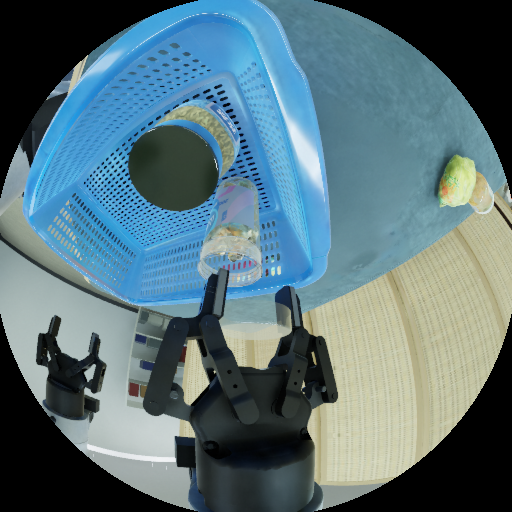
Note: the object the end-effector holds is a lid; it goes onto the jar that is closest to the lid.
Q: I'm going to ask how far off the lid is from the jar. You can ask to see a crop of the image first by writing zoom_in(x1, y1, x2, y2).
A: zoom_in(150, 170, 340, 360)
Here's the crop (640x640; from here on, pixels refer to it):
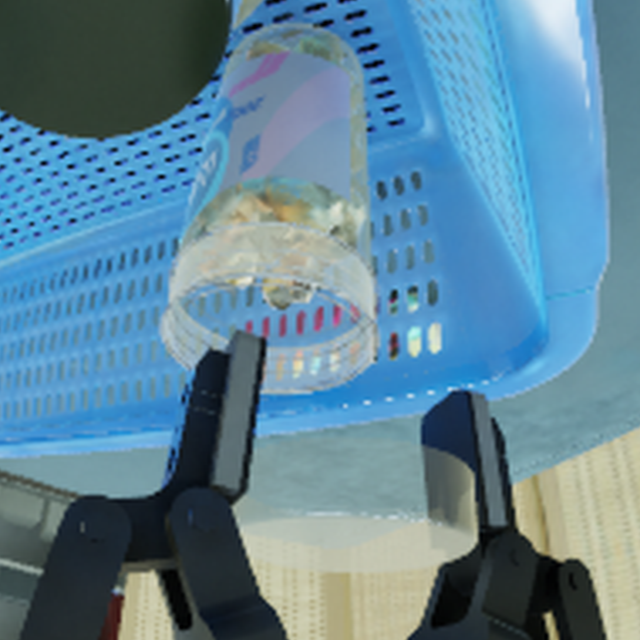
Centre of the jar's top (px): (269, 344)
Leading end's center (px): (351, 485)
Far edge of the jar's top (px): (273, 395)
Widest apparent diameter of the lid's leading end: 244 px
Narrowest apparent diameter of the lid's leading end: 82 px
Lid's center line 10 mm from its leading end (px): (350, 528)
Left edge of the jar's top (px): (160, 339)
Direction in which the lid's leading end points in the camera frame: [0.02, -0.79, 0.61]
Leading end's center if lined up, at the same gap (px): (260, 479)
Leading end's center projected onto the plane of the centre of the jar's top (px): (349, 353)
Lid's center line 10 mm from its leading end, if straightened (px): (351, 528)
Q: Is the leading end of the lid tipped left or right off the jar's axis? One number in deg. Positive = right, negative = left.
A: 2
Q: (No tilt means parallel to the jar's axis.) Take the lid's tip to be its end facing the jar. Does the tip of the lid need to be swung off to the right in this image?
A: No.
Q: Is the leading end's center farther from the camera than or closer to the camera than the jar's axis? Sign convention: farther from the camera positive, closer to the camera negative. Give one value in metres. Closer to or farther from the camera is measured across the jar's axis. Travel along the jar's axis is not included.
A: 0.0028
